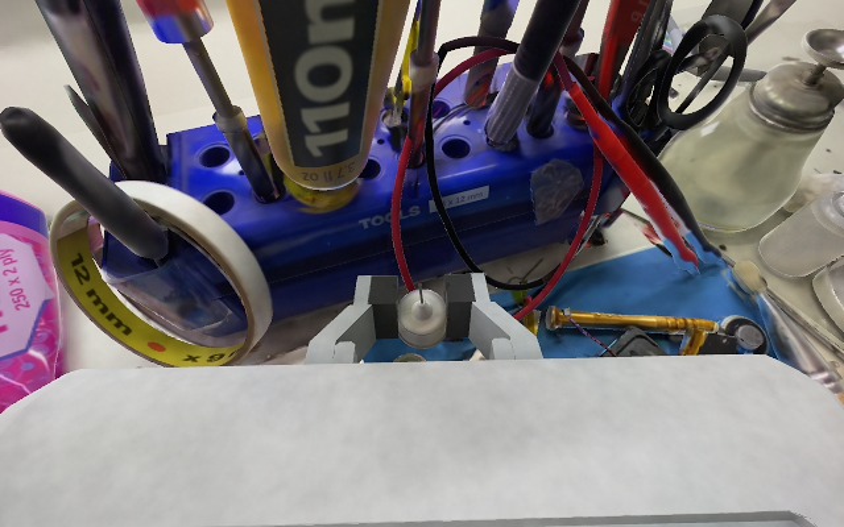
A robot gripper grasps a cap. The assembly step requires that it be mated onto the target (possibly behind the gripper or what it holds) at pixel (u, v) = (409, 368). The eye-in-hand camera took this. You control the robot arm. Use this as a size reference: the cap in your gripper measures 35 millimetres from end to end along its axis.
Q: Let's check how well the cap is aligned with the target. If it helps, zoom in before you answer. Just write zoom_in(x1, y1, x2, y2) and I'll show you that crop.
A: zoom_in(330, 260, 480, 410)
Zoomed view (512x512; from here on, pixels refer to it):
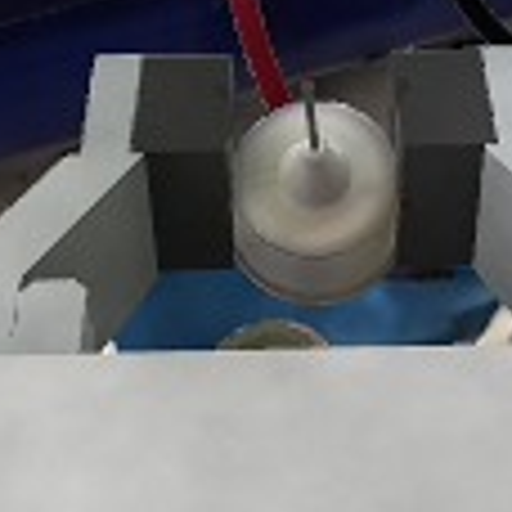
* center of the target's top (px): [271, 372]
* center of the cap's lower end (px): [315, 218]
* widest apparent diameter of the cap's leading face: 178 px
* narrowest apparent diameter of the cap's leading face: 167 px
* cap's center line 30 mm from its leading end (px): [315, 100]
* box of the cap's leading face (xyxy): [227, 138, 404, 304]
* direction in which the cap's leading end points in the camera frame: [0.00, 0.49, 0.87]
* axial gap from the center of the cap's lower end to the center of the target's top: 32 mm
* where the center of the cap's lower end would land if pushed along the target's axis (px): [315, 308]

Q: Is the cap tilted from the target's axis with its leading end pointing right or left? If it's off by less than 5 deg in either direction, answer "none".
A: none

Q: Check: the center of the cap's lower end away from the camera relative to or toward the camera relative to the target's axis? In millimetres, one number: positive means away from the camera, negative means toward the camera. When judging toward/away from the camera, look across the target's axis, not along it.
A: 8
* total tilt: 0 deg
